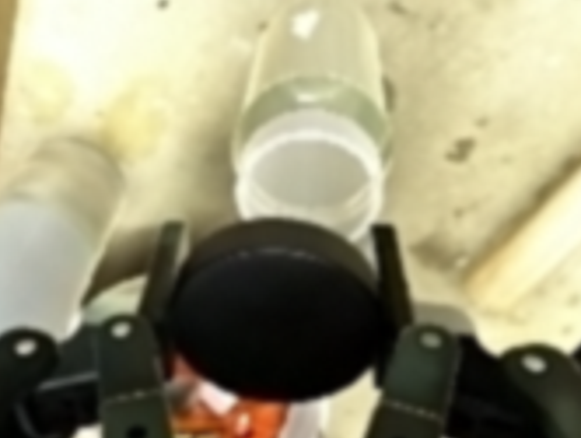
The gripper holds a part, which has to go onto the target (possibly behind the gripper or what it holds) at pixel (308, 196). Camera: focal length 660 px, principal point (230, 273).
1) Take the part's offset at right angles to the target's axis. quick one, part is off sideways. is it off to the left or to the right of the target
to the left

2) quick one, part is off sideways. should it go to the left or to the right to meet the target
to the right

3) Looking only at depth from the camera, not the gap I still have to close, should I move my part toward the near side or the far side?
Toward the near side.
